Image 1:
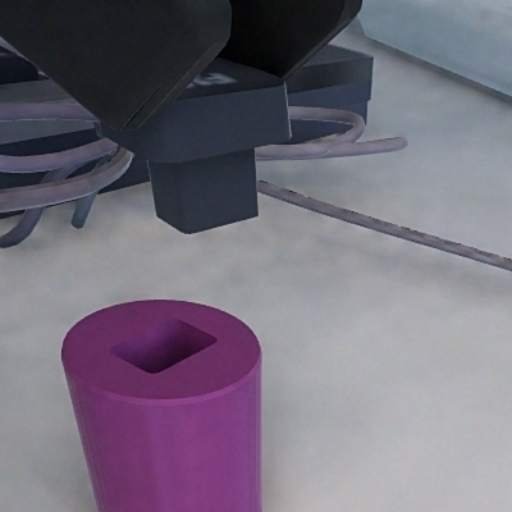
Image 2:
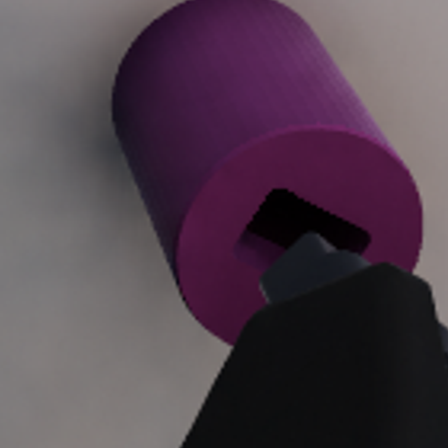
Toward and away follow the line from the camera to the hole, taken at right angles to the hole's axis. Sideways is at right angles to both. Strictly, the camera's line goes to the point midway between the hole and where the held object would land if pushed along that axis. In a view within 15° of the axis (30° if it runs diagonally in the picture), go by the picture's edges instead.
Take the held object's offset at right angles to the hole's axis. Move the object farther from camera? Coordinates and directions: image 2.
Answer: Yes
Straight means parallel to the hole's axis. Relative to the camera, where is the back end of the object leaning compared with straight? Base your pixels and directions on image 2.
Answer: Away from the camera
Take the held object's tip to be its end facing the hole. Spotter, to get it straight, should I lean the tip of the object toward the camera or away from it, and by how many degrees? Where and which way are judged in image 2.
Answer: Away from the camera, 3°
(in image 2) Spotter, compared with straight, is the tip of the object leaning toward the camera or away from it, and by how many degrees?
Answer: Toward the camera, 3°
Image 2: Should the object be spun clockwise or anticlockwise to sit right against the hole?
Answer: anticlockwise
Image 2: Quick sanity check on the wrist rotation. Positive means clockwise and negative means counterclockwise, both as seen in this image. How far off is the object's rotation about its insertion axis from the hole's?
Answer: 12°
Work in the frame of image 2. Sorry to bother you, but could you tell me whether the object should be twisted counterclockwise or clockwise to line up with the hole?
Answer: Counterclockwise
